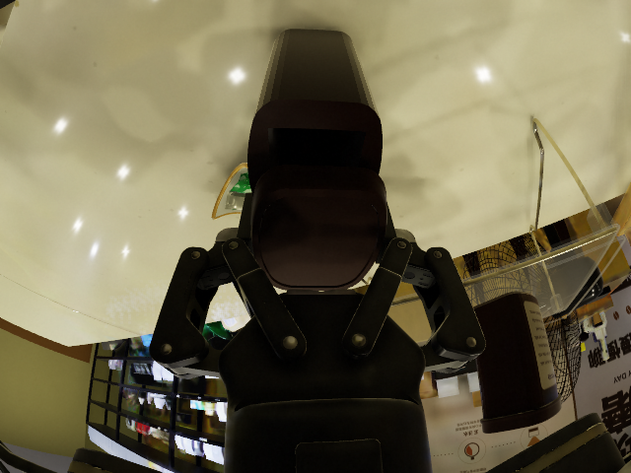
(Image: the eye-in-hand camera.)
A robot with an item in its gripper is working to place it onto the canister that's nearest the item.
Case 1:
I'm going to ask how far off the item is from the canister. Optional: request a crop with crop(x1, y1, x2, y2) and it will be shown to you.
crop(150, 10, 450, 310)
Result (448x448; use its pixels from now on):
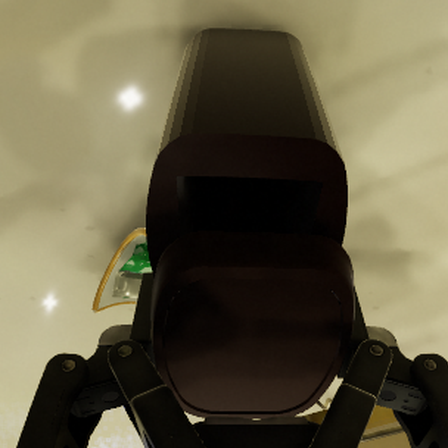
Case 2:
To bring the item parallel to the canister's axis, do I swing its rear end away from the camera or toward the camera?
Away
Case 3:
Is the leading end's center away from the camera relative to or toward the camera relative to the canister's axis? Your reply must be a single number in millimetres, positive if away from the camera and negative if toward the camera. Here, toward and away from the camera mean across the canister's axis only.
28.8
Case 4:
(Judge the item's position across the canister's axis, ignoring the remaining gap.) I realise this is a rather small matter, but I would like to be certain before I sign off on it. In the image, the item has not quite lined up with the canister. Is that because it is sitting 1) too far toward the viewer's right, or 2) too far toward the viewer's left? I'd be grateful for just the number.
1
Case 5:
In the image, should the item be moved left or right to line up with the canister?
Left
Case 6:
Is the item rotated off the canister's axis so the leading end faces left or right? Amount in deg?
Left, 0.5°
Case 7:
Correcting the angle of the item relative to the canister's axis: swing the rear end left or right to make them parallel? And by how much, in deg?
Left, 0.5°
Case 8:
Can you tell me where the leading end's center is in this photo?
(249, 333)
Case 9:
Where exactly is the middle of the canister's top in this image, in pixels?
(244, 253)
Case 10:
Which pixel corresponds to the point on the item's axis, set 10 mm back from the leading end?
(250, 355)
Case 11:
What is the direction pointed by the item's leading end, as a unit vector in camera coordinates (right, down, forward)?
[-0.03, -0.81, 0.59]
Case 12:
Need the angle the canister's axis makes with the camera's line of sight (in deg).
46.0°
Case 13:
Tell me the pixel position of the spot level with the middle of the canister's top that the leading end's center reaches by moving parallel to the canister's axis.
(248, 305)
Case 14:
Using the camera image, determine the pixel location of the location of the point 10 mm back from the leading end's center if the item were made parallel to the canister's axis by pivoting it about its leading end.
(250, 356)
